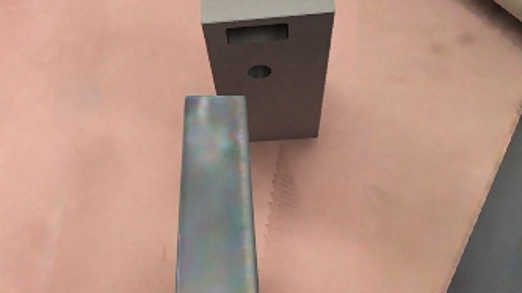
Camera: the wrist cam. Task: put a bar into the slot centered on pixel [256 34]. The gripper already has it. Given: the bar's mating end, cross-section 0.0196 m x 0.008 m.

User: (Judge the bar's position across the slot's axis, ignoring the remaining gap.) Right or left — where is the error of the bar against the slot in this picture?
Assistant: Left
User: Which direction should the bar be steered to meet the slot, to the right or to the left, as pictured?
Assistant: It should be steered to the right.
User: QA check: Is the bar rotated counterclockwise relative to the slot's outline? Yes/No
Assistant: No
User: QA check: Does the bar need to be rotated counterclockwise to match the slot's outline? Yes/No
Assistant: Yes
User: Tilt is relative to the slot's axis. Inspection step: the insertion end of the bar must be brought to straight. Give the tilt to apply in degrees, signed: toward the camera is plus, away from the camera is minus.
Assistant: 20°
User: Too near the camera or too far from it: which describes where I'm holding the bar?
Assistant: Too far from it.
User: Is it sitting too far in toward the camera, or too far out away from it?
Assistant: Too far out away from it
